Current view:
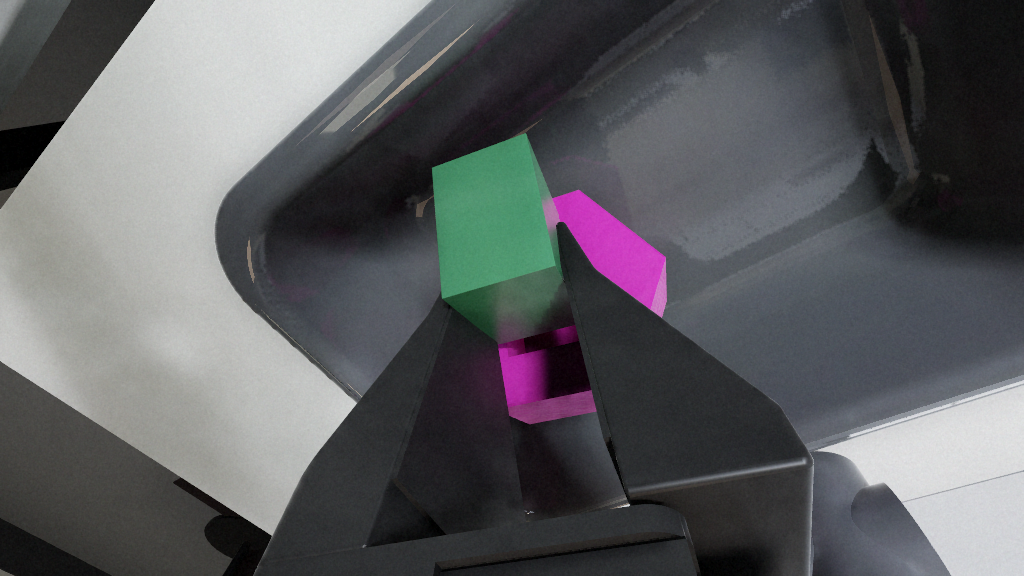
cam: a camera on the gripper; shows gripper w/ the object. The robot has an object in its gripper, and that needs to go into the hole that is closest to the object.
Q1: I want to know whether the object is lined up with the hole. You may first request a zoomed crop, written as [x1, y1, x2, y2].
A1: [400, 180, 660, 440]
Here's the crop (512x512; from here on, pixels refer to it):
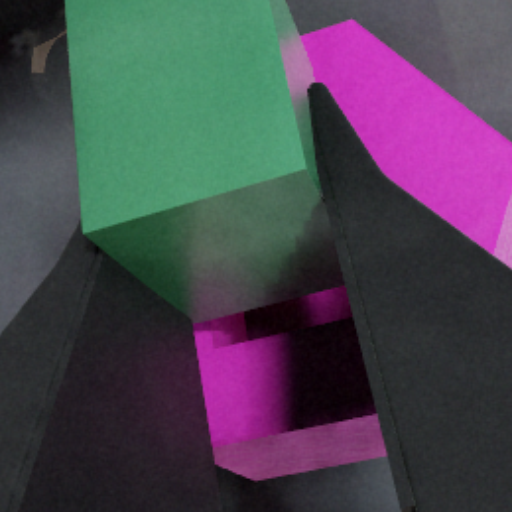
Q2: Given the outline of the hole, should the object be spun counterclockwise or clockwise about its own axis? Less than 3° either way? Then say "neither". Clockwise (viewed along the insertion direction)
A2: neither
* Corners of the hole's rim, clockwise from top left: (186, 139), (332, 95), (382, 309), (213, 349)
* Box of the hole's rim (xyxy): [186, 95, 382, 349]
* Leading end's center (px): (255, 189)
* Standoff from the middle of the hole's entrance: 8.0 mm
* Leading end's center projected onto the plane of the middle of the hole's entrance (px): (269, 209)
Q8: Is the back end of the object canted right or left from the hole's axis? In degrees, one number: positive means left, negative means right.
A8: 0
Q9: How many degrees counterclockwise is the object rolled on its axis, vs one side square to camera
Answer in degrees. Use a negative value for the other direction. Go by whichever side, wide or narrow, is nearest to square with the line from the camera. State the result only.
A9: -20
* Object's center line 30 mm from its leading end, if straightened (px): (186, 87)
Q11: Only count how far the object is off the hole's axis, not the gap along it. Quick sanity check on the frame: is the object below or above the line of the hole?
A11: Above
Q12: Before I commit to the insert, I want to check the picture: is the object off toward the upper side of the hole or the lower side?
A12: It's off toward the upper side in the picture.
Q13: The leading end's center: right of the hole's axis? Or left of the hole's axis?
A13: Left
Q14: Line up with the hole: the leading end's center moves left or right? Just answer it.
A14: Right
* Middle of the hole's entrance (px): (275, 216)
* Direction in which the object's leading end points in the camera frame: [0.32, 0.40, 0.86]
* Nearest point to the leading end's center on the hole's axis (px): (261, 196)
